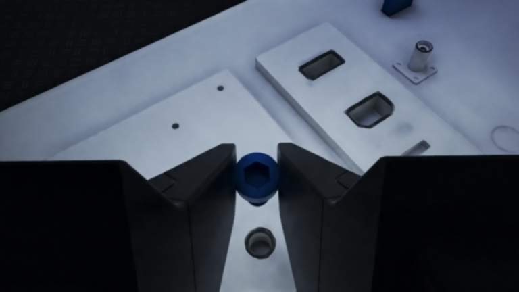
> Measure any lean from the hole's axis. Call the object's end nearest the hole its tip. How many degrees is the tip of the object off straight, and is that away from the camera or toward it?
15°, away from the camera
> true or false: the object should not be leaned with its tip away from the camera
true
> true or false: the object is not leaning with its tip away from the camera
false
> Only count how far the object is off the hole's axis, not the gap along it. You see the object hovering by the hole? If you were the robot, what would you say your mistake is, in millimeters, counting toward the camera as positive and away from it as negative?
-6.3 mm
